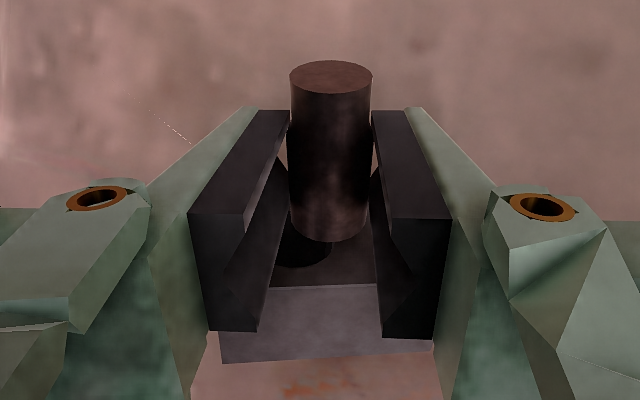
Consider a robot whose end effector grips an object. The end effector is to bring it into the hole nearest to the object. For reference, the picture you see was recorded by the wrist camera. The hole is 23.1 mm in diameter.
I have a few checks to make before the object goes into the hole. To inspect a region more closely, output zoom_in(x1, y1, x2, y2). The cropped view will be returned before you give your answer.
zoom_in(170, 0, 510, 340)
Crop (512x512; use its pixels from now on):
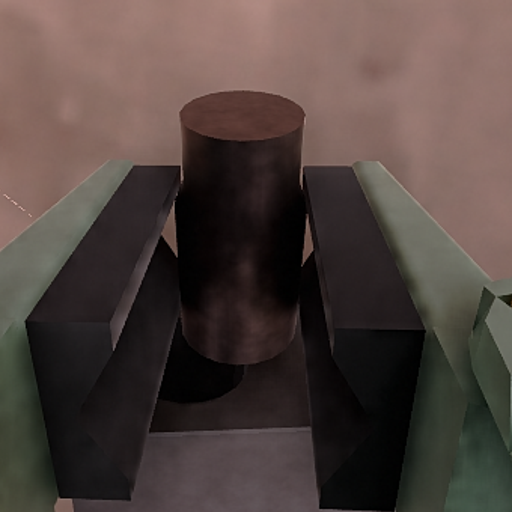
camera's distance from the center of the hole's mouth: 11.1 cm

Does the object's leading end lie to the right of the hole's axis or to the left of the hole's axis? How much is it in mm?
right, 9.0 mm

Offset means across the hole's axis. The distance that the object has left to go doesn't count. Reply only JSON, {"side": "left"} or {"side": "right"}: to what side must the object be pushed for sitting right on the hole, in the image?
{"side": "left"}
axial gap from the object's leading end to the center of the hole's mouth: 9.0 mm
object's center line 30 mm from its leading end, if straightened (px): (255, 163)

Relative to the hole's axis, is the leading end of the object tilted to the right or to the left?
right
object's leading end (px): (238, 323)
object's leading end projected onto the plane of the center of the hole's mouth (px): (234, 362)

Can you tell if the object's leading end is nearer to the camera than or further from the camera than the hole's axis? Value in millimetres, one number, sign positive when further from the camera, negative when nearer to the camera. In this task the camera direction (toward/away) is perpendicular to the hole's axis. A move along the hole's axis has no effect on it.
-0.5

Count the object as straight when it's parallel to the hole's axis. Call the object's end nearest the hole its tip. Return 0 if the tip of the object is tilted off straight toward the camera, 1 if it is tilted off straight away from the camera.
1

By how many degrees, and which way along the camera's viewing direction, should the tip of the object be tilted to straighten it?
3° toward the camera
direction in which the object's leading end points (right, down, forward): [0.00, 0.77, 0.64]
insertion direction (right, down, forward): [-0.07, 0.80, 0.59]
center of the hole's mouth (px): (185, 356)
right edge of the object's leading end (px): (295, 325)
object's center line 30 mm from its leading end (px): (241, 167)
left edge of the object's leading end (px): (181, 322)
